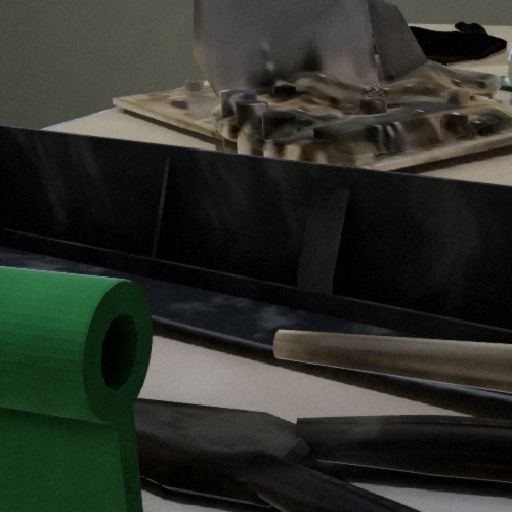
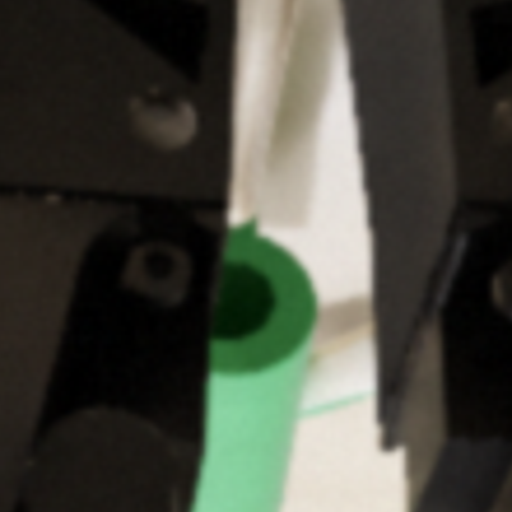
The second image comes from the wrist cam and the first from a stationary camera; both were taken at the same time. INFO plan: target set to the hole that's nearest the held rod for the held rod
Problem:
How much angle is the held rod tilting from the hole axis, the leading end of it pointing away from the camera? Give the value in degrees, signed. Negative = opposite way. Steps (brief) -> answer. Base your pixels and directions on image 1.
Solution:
Leading end at (278, 343)
30 mm back along its center line: (491, 366)
If it were straight, that would be at (491, 369)
The difference has a component of 0.8 px closer to the camera
At about 0.78 px/mm, that's 0.8 / 0.78 = 1.0 mm
Its tail end leans asin(1.0 / 30) = 2° that way, so its leading end points farther from the camera
Final answer: 2

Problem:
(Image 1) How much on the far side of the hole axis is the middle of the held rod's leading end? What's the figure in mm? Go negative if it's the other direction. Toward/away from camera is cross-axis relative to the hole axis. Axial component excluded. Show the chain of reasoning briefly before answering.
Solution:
Image 1: leading end at (278, 343), hole at (120, 351)
Image 2: leading end at (236, 209), hole at (229, 300)
Let g be the gap along the axis, d the offset away from image 1's camera, and s the offset downward in image 1
s ≈ -3.9 mm
In image 1 it looks 22.0 mm out along the axis: 0.88 g + 0.47 d + 0.01 s = 22.0
In image 2 it looks -0.3 mm across the axis (right is positive): -0.91 d + 0.42 s = -0.3
Solving: g = 25.8 mm, d = -1.5 mm
Final answer: -1.5

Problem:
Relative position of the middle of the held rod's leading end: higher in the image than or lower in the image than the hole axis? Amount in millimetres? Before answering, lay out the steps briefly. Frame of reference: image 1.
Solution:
Leading end at (278, 343), hole at (120, 351)
Gap along the axis ≈ 25.7 mm
Pushed straight in, it lands at (119, 324)
Its miss has a component of 26.1 px up in the image
Scale that way ≈ 6.63 px/mm
Offset = 26.1 / 6.63 = 3.9 mm
Final answer: 3.9 mm higher

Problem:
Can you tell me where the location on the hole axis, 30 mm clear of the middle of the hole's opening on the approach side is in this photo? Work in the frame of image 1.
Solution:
(306, 375)

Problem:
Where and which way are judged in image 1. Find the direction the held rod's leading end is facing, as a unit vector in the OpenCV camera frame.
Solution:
[-0.93, -0.06, 0.36]

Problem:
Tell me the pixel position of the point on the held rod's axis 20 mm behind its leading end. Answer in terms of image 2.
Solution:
(251, 103)

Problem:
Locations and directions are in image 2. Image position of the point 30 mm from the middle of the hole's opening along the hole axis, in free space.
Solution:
(244, 157)

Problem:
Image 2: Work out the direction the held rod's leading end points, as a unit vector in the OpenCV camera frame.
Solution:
[-0.04, 0.71, 0.70]

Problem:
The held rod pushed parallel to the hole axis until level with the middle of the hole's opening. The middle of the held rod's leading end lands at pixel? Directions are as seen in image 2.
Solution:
(224, 328)
